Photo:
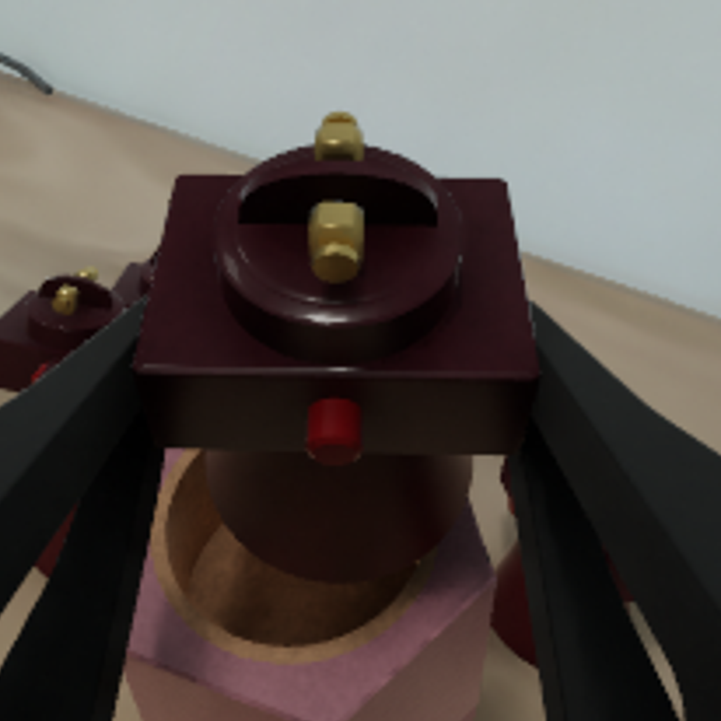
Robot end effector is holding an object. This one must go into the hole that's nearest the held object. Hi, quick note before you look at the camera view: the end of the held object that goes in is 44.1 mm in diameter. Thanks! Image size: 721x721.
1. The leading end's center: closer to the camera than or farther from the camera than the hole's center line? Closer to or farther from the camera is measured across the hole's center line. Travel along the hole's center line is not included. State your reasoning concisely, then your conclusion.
Leading end at (339, 447), hole at (295, 512)
Gap along the axis ≈ 14.0 mm
Pushed straight in, it lands at (341, 496)
Its miss has a component of 11.8 px farther from the camera
Scale that way ≈ 5.15 px/mm
Offset = 11.8 / 5.15 = 2.3 mm
=> farther
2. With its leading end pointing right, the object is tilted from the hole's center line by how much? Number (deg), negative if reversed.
-1
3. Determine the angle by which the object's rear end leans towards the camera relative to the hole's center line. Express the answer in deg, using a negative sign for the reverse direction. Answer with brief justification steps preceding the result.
Leading end at (339, 447)
50 mm back along its center line: (338, 247)
If it were straight, that would be at (327, 211)
The difference has a component of 34.1 px closer to the camera
At about 4.98 px/mm, that's 34.1 / 4.98 = 6.8 mm
Its rear end leans asin(6.8 / 50) = 8° that way, so its leading end points farther from the camera
=> 8
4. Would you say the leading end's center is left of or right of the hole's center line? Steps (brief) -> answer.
Leading end at (339, 447), hole at (295, 512)
Gap along the axis ≈ 14.0 mm
Pushed straight in, it lands at (341, 496)
Its miss has a component of 46.7 px right
Scale that way ≈ 5.74 px/mm
Offset = 46.7 / 5.74 = 8.1 mm
=> right
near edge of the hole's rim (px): (302, 646)
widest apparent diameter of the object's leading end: 268 px
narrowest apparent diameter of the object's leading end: 247 px
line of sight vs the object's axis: 29°
